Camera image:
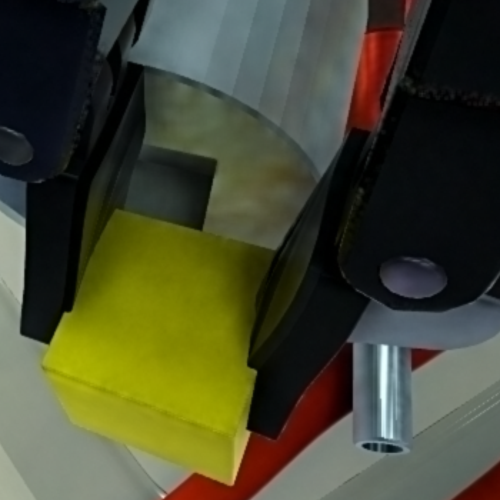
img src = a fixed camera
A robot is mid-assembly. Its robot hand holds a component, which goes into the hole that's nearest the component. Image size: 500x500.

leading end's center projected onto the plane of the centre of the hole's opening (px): (217, 212)
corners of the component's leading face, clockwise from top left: (110, 206), (296, 254), (284, 333), (128, 285)

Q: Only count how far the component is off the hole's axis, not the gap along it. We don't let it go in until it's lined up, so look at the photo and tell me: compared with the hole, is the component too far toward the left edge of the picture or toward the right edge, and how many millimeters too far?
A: Toward the right edge, 14.6 mm

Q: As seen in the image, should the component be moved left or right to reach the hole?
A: Left
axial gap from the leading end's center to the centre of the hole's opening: 10.5 mm
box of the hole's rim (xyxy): [35, 121, 217, 247]

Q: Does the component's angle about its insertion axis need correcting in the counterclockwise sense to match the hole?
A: No.

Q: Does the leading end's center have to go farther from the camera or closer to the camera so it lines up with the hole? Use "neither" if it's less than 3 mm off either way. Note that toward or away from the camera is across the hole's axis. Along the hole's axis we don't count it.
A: neither

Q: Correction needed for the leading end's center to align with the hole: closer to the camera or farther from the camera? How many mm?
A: farther, 0.5 mm

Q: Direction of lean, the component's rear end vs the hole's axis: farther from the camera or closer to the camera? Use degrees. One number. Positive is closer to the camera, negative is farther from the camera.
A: -1
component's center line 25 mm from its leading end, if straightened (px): (157, 434)
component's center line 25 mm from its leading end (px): (140, 428)

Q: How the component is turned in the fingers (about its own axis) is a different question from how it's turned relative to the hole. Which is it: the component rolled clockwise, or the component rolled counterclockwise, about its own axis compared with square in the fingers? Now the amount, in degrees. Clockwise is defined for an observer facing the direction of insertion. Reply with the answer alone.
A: counterclockwise, 9°
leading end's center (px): (201, 272)

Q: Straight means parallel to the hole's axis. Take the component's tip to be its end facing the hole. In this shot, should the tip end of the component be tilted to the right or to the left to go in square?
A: It should be tilted to the left.

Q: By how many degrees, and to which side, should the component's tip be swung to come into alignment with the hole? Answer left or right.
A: 5 degrees, left
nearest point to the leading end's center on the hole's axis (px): (103, 245)
